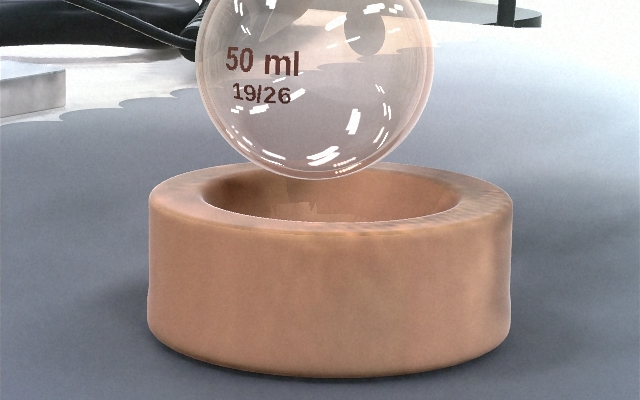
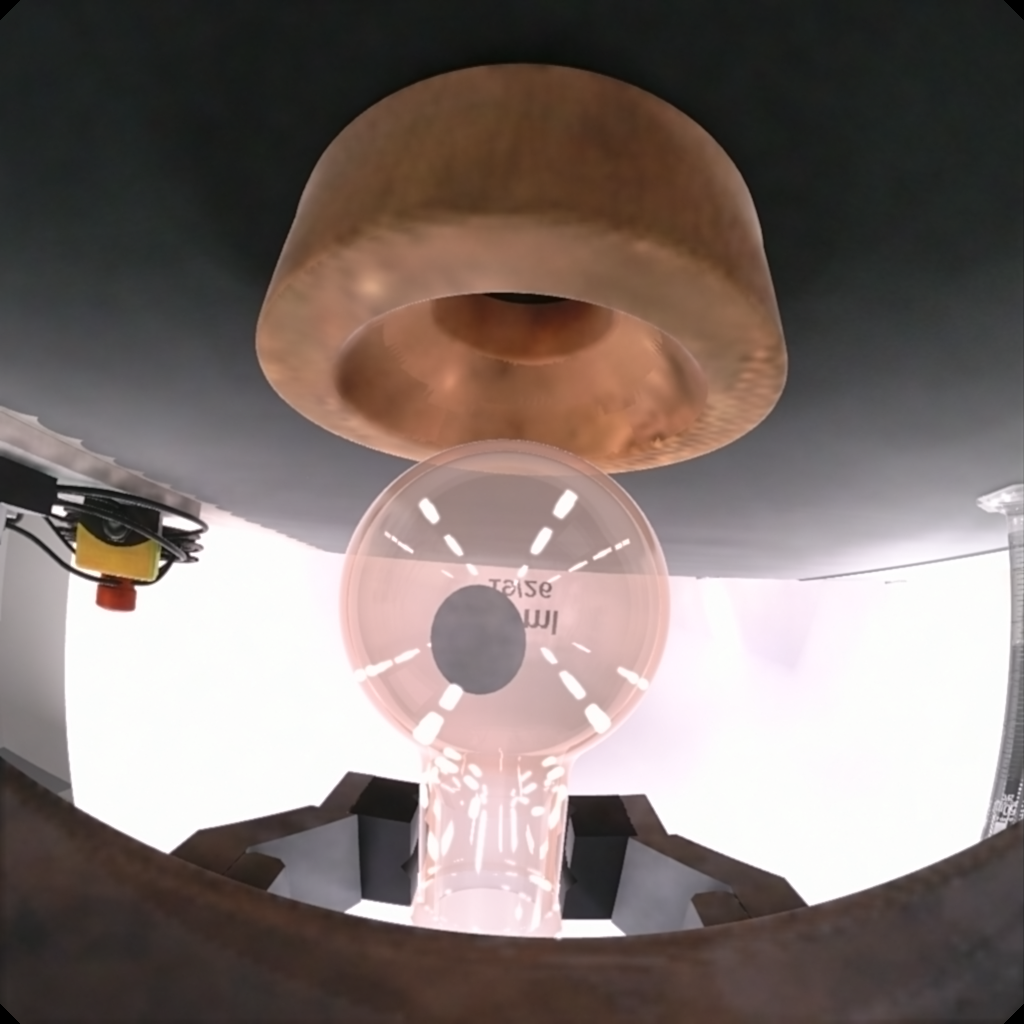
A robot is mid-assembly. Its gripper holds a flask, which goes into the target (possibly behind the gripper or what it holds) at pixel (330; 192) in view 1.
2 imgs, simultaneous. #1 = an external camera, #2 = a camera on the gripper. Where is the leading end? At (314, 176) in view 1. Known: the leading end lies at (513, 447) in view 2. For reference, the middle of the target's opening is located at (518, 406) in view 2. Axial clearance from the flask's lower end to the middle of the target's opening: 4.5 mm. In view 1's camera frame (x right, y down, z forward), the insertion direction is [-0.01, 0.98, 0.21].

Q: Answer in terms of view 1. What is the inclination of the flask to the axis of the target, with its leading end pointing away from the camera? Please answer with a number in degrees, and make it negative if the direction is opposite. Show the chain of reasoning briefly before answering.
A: If it were straight, the flask would be seen about 79° from end-on
It's seen about 77° from end-on
Its back end leans 79 - 77 = 2° towards the camera, so its leading end points away from the camera
Answer: 2
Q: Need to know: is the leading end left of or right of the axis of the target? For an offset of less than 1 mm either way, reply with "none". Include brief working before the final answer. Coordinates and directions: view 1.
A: Leading end at (314, 176), target at (330, 192)
Gap along the axis ≈ 4.5 mm
Pushed straight in, it lands at (314, 197)
Its miss has a component of 16.8 px left
Scale that way ≈ 4.62 px/mm
Offset = 16.8 / 4.62 = 3.6 mm
Answer: Left
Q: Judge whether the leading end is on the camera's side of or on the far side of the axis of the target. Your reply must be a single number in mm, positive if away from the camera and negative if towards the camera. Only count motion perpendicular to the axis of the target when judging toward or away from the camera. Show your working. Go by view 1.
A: View 1: leading end at (314, 176), target at (330, 192)
View 2: leading end at (513, 447), target at (518, 406)
Let g be the gap along the axis, d the offset away from view 1's camera, and s the offset to the right in view 1
s ≈ -3.6 mm
In view 1 it looks 3.3 mm out along the axis: 0.98 g + 0.21 d = 3.3
In view 2 it looks -0.4 mm across the axis (right is positive): -0.53 d + 0.85 s = -0.4
Solving: g = 4.4 mm, d = -5.0 mm
Answer: -5.0
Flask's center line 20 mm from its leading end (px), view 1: (314, 84)
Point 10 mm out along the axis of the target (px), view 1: (331, 147)
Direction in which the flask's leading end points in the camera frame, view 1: [0.00, 0.97, 0.24]
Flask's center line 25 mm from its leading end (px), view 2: (504, 604)
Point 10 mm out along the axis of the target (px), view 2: (514, 469)
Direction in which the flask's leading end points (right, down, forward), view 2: [0.05, -0.99, 0.16]
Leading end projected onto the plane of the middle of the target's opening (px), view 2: (515, 421)
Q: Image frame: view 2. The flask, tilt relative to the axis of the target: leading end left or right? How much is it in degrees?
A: 0°
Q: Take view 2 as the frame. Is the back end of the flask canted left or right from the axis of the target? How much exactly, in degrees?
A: 0°
